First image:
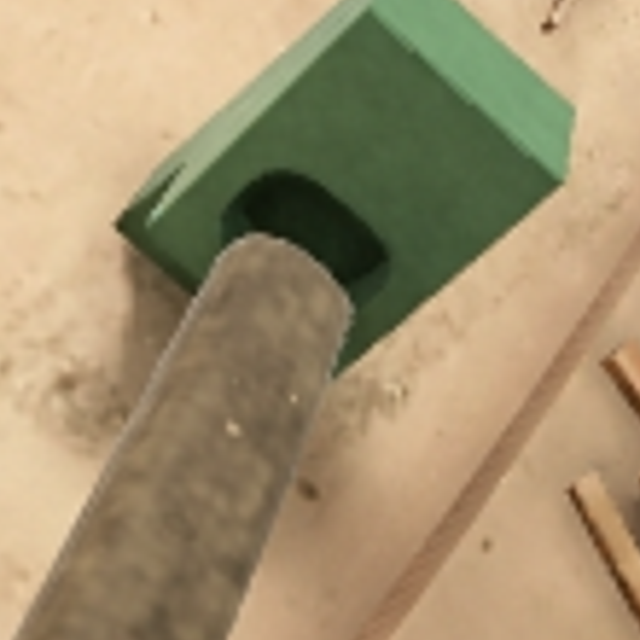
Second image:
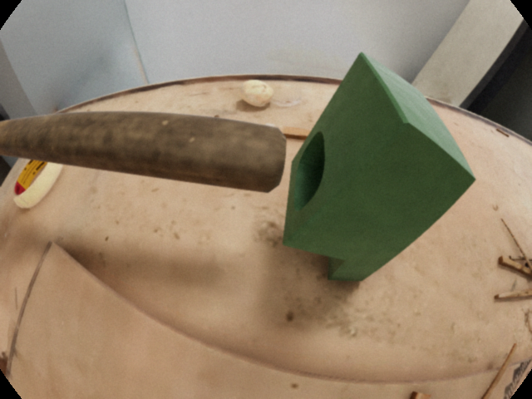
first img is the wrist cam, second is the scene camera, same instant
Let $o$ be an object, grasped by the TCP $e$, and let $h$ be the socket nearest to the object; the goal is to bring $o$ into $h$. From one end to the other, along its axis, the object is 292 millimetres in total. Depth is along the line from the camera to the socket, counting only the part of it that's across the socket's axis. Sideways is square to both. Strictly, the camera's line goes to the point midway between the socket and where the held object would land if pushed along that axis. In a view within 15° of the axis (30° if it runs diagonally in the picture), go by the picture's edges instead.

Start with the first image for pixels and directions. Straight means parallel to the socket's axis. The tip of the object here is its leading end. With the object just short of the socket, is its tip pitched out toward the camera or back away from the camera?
Out toward the camera

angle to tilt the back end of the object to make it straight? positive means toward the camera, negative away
+10.6°

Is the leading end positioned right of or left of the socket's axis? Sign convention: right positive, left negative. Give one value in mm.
-0.3
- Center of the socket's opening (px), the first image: x=303, y=248
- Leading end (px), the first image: x=288, y=278
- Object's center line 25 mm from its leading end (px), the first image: x=243, y=378
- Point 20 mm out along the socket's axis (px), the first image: x=277, y=307
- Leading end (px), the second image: x=282, y=160
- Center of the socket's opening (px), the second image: x=308, y=169
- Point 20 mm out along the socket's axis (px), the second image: x=256, y=151
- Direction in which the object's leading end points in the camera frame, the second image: [0.99, 0.15, 0.07]
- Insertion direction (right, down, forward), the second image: [0.94, 0.30, 0.18]
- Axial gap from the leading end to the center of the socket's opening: 10.2 mm
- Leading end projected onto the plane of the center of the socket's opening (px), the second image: x=307, y=170
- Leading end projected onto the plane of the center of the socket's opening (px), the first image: x=301, y=249

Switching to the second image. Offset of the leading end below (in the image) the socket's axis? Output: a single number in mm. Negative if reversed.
0.2
